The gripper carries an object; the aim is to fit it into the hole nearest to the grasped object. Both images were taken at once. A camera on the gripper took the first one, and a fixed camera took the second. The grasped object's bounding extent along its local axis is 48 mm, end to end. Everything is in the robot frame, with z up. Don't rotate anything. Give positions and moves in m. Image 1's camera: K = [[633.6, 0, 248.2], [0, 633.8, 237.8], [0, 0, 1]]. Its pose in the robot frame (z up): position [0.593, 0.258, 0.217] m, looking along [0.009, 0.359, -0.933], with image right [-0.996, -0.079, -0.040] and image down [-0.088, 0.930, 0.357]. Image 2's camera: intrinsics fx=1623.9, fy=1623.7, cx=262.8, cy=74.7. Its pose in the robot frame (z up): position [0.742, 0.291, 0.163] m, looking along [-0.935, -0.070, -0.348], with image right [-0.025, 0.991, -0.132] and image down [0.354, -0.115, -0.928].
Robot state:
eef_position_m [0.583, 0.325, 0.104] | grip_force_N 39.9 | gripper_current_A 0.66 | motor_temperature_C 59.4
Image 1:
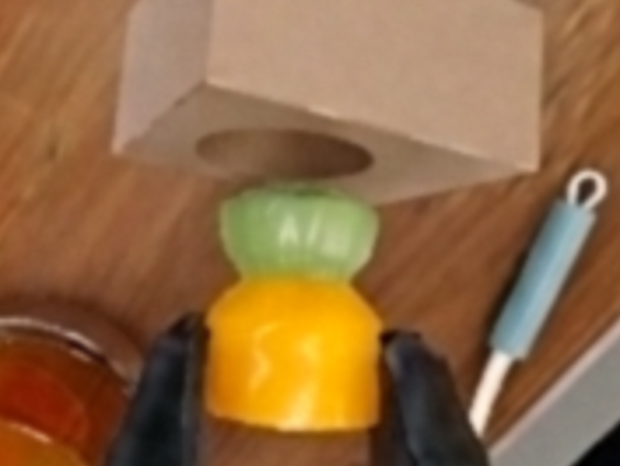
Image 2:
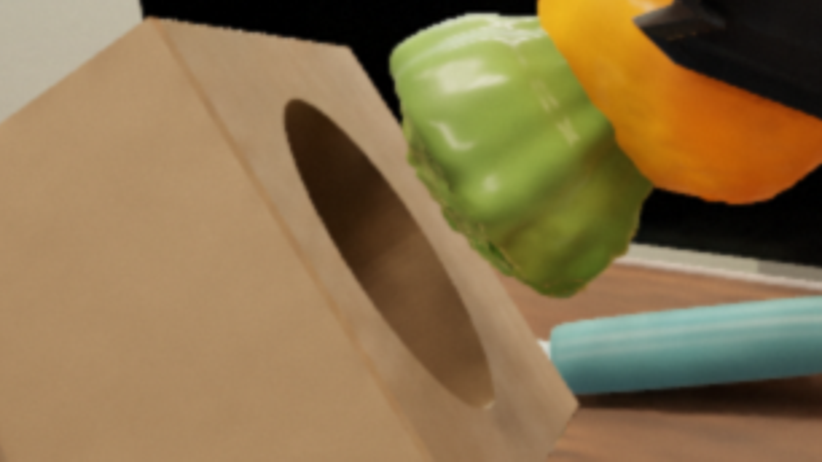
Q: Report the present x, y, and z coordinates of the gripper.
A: [0.583, 0.325, 0.104]

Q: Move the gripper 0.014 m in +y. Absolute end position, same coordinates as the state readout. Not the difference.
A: [0.583, 0.339, 0.104]
